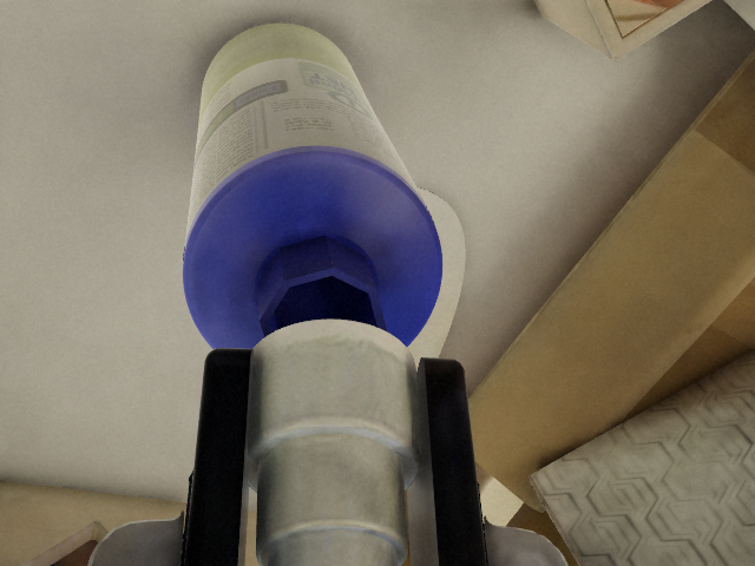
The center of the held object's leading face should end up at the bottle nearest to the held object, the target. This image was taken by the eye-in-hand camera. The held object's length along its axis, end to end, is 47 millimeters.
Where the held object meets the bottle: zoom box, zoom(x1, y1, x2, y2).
zoom(70, 96, 540, 566)
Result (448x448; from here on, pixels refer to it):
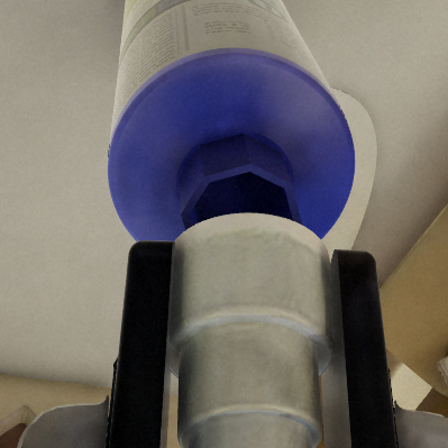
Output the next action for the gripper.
Tilt the held object's rear end 9° right and 20° to the near side, pivoting on its leading end. Then guide it straight on.
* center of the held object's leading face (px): (248, 263)
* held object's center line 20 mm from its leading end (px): (248, 370)
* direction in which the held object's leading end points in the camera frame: [-0.03, -0.75, 0.66]
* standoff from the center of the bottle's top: 14.0 mm
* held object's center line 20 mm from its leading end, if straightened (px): (261, 337)
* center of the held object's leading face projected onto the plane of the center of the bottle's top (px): (240, 221)
